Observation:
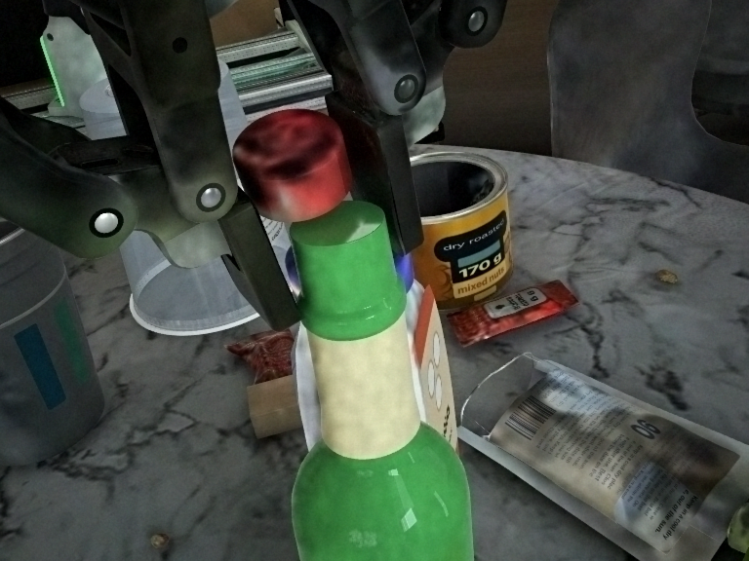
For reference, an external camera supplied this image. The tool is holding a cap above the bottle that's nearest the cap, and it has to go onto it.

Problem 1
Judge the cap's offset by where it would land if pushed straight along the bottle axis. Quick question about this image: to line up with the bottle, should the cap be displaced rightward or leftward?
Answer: It should be displaced rightward.
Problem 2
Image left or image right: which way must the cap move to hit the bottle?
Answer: Image right
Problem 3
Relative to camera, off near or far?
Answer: Far
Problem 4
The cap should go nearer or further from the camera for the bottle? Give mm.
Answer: Nearer, 12.2 mm.
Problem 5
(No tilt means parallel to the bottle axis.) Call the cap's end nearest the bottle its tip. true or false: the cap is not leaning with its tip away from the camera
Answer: false
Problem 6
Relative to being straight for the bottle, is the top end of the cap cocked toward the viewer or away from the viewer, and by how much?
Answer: Toward the viewer, 16.7°
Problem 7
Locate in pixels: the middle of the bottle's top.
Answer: [336, 221]
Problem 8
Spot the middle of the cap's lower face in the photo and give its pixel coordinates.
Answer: [299, 185]
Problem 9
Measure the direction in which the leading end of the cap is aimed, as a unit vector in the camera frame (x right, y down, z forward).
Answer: [0.13, 0.65, 0.74]
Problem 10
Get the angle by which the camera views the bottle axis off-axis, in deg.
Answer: 63.4 degrees
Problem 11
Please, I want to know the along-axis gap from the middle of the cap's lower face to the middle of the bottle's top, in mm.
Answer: 5.0 mm
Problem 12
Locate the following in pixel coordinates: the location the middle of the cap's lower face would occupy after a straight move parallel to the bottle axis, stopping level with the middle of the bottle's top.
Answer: [303, 204]
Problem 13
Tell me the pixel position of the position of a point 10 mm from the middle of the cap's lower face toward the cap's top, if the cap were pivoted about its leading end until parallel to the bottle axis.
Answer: [289, 144]
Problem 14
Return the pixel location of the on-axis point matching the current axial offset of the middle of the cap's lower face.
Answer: [332, 201]
